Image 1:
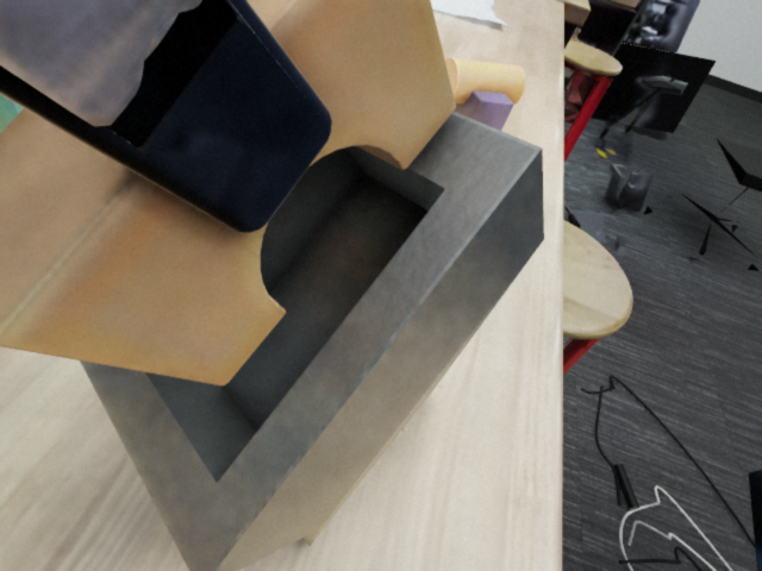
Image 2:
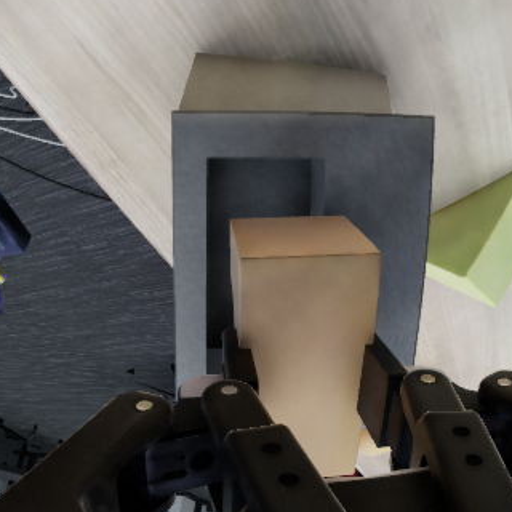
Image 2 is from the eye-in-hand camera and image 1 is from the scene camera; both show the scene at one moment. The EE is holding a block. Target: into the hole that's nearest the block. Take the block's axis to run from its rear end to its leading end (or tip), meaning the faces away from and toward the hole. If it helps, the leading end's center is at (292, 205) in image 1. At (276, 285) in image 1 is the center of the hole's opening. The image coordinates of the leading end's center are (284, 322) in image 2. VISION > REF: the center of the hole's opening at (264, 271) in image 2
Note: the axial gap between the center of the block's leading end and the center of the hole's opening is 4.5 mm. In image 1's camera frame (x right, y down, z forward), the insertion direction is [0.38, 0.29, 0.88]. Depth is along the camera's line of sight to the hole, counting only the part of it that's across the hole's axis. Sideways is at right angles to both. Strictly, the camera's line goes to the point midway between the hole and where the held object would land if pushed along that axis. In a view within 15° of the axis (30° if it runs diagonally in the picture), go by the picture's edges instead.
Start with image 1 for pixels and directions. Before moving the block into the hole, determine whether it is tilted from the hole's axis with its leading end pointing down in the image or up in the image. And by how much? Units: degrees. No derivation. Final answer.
down, 4.8°
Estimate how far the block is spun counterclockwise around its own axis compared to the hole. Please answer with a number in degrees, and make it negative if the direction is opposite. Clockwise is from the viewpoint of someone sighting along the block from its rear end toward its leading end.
+1.2
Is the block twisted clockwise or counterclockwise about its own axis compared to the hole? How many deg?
counterclockwise, 1.2°
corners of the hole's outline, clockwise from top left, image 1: (325, 122), (446, 188), (216, 485), (139, 363)
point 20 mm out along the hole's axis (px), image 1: (210, 254)
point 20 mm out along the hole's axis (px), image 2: (271, 290)
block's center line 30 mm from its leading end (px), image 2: (299, 367)
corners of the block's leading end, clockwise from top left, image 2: (228, 217), (343, 214), (328, 408), (229, 414)
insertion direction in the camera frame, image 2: [0.01, -0.19, 0.98]
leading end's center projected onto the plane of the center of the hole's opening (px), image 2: (282, 317)
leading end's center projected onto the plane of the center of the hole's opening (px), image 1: (303, 214)
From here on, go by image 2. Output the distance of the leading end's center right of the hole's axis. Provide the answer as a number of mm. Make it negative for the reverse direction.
0
